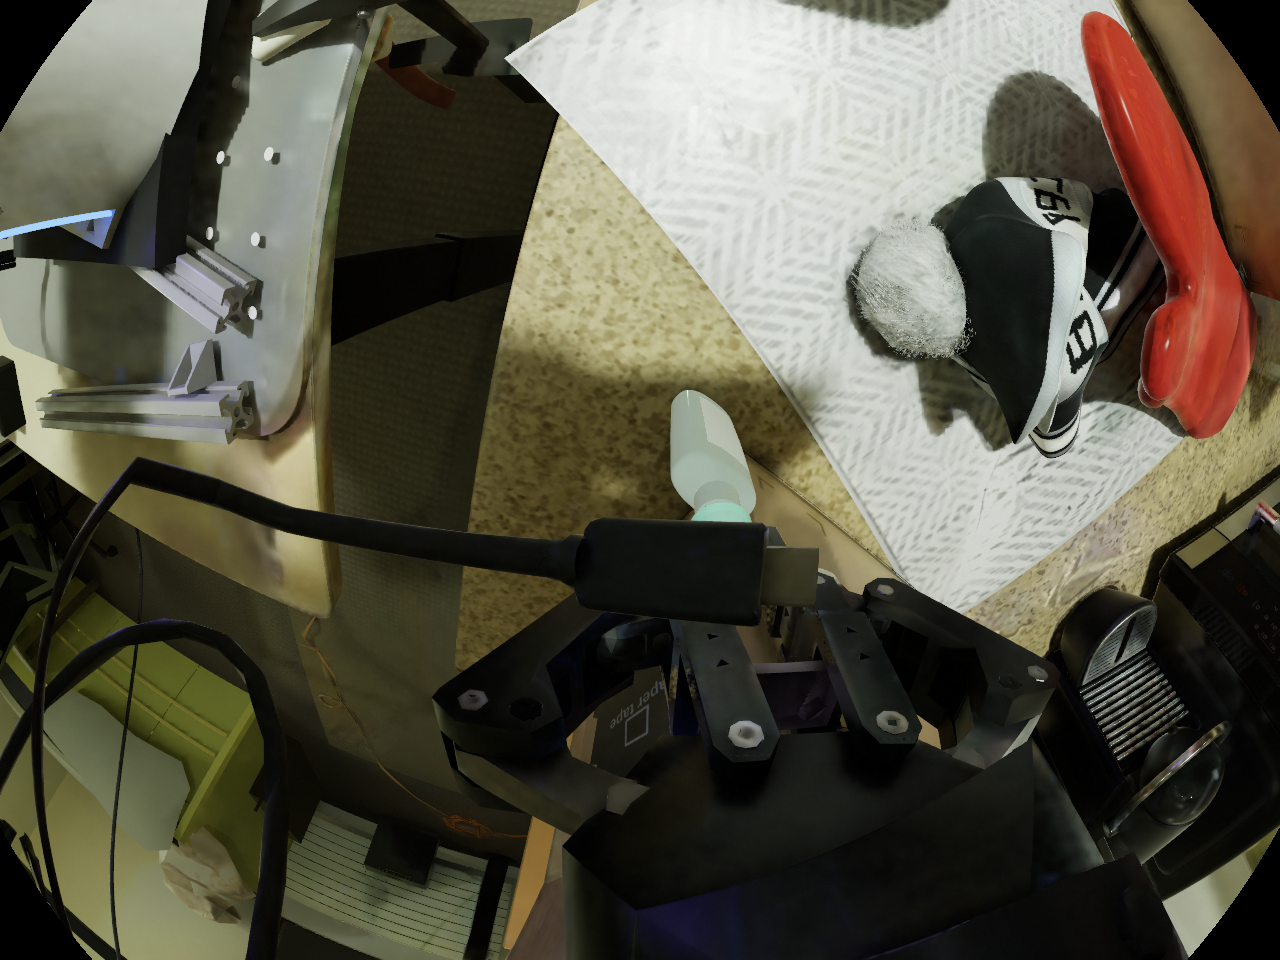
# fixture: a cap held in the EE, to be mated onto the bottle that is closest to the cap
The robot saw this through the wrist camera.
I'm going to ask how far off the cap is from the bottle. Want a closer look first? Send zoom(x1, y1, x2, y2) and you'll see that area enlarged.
zoom(670, 480, 780, 590)
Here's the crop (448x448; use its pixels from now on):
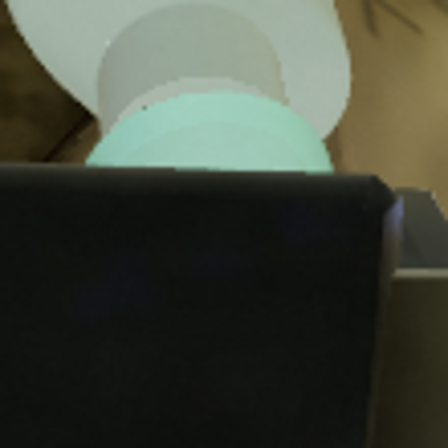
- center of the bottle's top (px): x=200, y=159
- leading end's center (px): x=205, y=186
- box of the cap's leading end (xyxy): [78, 88, 330, 276]
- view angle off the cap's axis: 43°
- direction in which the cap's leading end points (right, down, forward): [0.01, -0.61, 0.80]
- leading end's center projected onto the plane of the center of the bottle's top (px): x=201, y=161
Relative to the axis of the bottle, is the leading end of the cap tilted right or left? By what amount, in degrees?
1° left
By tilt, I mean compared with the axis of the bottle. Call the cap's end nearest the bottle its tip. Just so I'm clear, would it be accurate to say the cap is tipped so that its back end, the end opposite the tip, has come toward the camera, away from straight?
No
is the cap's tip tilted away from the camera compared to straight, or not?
no
